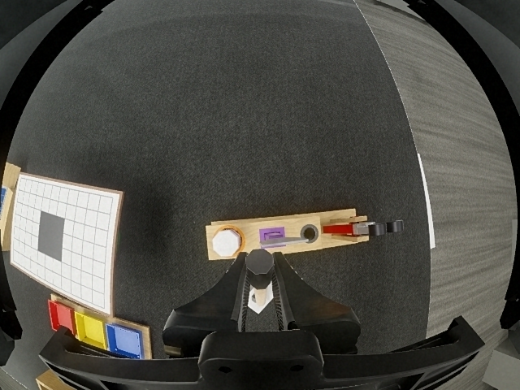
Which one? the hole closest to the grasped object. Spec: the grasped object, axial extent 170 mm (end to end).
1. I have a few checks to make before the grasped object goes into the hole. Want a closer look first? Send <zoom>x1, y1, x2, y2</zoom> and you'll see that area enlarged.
<zoom>220, 260, 320, 360</zoom>
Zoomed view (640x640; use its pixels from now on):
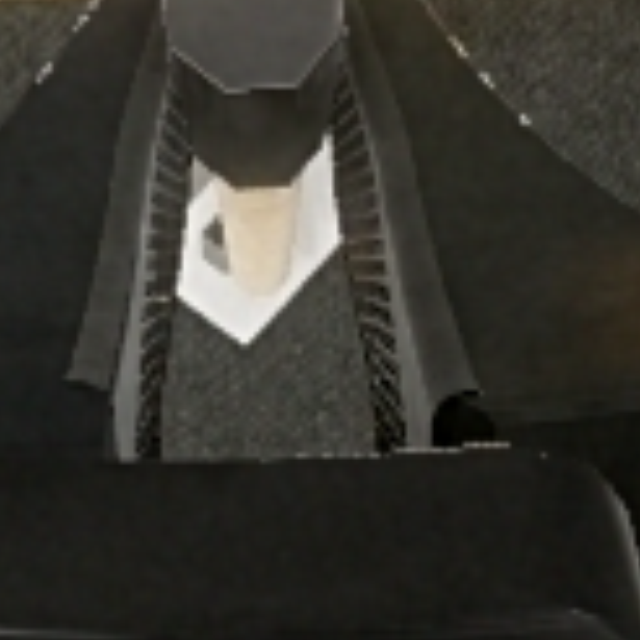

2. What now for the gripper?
Swing the grasped object's rear end 26° away from the camera, pivoting on its leading end. Shift the grasped object 4.0 mm left and 3.6 mm toward the camera. Then guide it straight in.
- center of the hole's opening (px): (234, 242)
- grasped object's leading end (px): (260, 270)
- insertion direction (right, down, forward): [-0.06, 0.13, 0.99]

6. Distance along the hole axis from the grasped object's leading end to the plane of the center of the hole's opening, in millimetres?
Can't tell exactly from this far: probably 0 to 24 mm. A closer look would help.
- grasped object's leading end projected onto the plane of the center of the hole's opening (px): (257, 257)
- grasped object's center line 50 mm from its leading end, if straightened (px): (281, 376)
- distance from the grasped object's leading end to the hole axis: 5.4 mm
